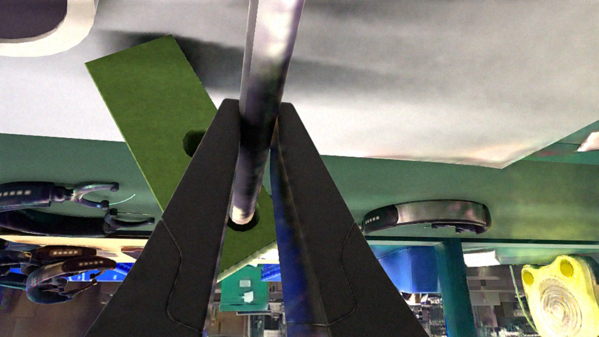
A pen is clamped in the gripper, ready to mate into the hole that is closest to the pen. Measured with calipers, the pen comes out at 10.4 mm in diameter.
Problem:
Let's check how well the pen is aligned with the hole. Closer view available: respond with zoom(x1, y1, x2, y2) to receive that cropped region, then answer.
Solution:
zoom(200, 170, 300, 270)
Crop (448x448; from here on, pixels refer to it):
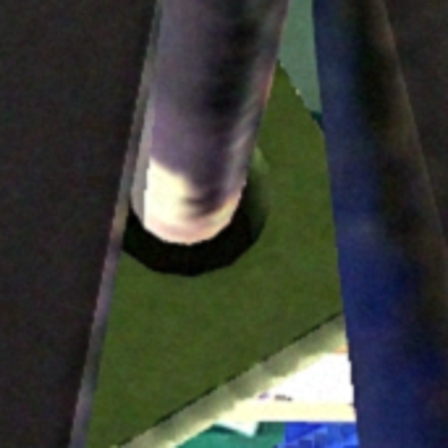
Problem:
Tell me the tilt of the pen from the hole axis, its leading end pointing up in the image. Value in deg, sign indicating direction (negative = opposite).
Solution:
-6
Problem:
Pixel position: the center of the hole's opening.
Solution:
(187, 191)
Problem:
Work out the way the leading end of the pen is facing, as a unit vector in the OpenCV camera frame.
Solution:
[-0.19, 0.45, 0.87]
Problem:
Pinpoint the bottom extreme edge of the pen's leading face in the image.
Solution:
(181, 248)
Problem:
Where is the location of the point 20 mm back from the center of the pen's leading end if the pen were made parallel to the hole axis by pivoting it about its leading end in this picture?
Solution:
(196, 134)
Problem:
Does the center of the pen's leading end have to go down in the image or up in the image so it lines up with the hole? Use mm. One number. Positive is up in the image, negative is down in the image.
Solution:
2.5
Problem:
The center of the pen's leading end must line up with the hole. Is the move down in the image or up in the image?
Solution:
up
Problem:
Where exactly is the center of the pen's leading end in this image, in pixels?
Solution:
(184, 197)
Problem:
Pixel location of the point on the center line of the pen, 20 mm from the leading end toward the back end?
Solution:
(199, 110)
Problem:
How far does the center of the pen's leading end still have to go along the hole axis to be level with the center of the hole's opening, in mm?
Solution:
Can't tell exactly from nearly end-on: roughly 4 to 21 mm. A side view would help.
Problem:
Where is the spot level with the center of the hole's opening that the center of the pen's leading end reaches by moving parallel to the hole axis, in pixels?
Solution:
(180, 218)
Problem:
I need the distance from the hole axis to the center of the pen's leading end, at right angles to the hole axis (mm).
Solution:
2.6
